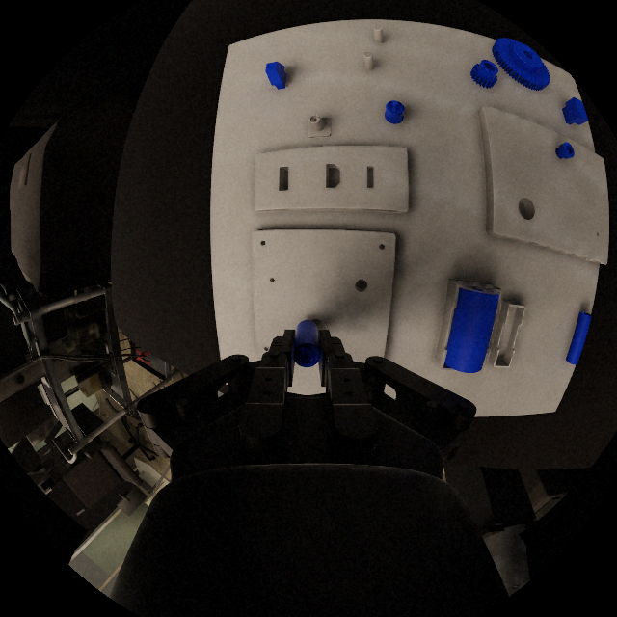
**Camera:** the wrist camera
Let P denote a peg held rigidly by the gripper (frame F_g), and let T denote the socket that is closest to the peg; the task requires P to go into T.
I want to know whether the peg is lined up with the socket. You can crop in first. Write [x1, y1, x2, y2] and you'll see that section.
[250, 300, 350, 400]
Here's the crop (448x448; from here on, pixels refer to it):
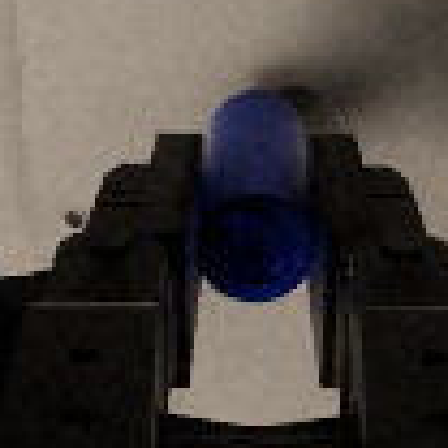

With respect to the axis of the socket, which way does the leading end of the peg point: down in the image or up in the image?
Down
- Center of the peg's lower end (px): [256, 133]
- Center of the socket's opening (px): [299, 133]
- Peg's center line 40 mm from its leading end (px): [254, 224]
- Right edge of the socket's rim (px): [348, 138]
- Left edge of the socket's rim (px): [252, 129]
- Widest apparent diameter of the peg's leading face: 92 px
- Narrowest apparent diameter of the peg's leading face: 87 px
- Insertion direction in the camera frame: [0.26, -0.27, 0.93]
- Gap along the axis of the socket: 0.3 cm
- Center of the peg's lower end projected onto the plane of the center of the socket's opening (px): [260, 127]
